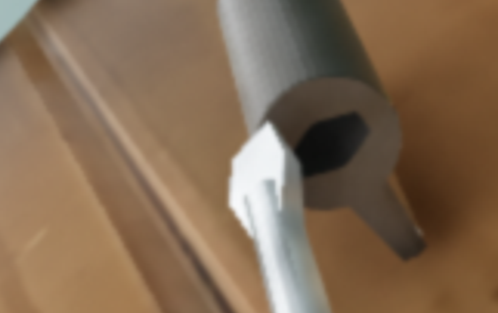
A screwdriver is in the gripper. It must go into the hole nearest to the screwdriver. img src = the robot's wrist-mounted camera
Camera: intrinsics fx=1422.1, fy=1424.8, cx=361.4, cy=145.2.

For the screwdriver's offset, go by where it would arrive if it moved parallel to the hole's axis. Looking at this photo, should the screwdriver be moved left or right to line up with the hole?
It should be moved right.
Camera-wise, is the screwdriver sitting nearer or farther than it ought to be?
nearer
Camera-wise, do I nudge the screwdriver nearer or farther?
farther
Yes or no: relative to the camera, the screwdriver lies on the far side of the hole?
No
